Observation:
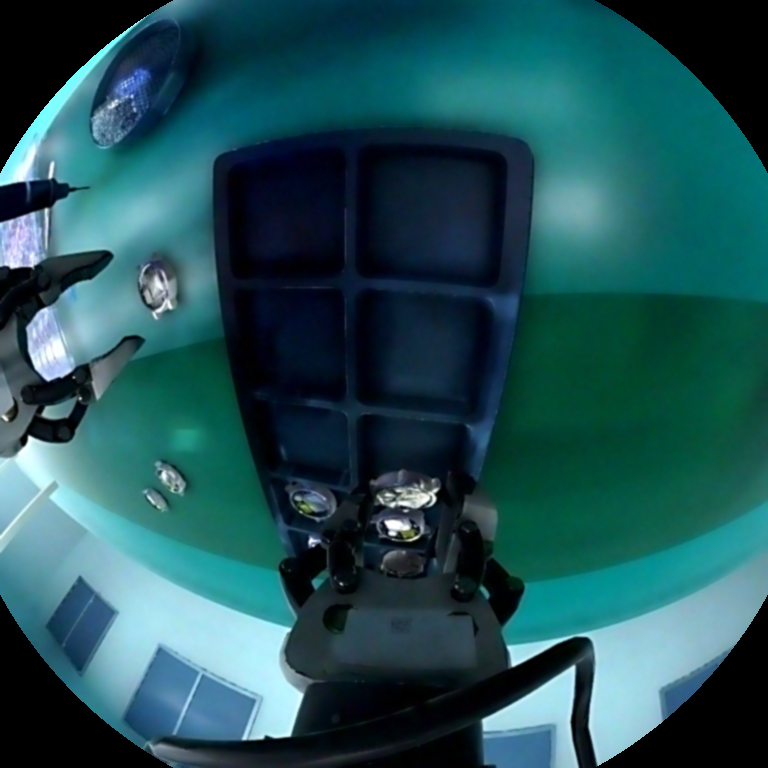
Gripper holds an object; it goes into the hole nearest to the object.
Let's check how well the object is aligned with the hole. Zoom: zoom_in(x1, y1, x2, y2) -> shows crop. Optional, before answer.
zoom_in(260, 340, 490, 570)
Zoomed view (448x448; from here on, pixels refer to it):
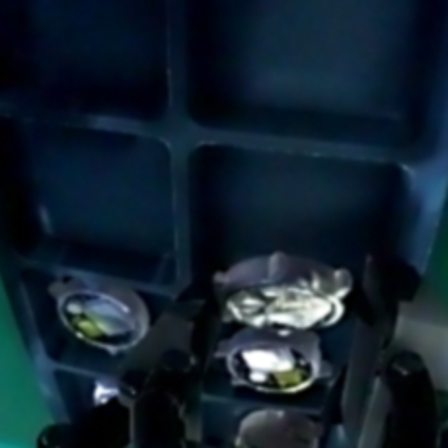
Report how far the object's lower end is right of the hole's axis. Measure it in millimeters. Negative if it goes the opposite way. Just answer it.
-0.6
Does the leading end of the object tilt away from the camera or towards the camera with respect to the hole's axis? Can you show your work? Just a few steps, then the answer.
Leading end at x=284, y=281
10 mm back along its center line: x=282, y=310
If it were straight, that would be at x=280, y=305
The difference has a component of 6.3 px away from the camera
At about 2.18 px/mm, that's 6.3 / 2.18 = 2.9 mm
Its tail end leans asin(2.9 / 10) = 17° that way, so its leading end points towards the camera
Answer: Towards
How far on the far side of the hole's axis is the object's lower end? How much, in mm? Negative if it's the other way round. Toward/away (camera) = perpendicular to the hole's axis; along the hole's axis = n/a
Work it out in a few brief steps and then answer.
Leading end at x=284, y=281, hole at x=292, y=237
Gap along the axis ≈ 8.6 mm
Pushed straight in, it lands at x=287, y=261
Its miss has a component of 25.0 px away from the camera
Scale that way ≈ 2.32 px/mm
Offset = 25.0 / 2.32 = 10.8 mm
Answer: 10.8
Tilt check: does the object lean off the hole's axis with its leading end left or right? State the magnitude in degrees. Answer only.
Left, 4°
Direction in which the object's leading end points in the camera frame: [0.10, -0.70, 0.71]
